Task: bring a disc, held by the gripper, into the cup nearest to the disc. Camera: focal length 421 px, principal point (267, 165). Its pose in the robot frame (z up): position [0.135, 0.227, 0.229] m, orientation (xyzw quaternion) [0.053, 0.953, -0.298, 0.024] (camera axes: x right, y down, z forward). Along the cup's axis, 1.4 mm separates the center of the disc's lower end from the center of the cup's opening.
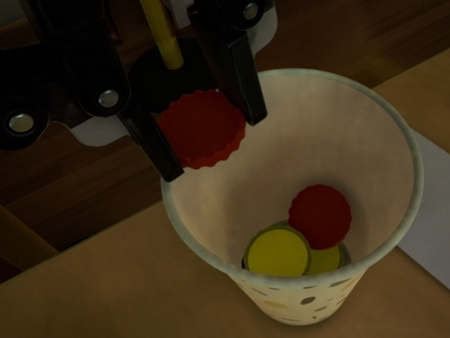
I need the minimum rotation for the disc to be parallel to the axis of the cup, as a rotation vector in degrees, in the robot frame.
[0, -5, 0]

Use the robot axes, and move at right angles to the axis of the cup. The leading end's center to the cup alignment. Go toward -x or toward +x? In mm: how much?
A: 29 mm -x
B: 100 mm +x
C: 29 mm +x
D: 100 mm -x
A

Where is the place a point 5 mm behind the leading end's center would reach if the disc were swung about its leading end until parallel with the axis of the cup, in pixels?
(200, 124)

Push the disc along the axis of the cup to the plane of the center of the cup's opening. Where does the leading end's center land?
(204, 135)

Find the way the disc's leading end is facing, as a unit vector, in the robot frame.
[-0.08, -0.01, -1.00]

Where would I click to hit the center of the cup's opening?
(289, 157)

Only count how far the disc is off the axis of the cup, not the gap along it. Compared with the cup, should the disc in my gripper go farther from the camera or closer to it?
It should go closer to the camera.

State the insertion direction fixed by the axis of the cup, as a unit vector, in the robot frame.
[0.00, 0.00, -1.00]

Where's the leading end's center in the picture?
(203, 133)

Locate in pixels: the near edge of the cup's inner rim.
(320, 274)

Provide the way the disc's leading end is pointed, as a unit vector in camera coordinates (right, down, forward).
[0.16, 0.55, 0.82]

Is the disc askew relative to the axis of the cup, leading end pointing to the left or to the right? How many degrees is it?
Right, 5 degrees

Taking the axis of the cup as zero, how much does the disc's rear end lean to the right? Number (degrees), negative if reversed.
-5
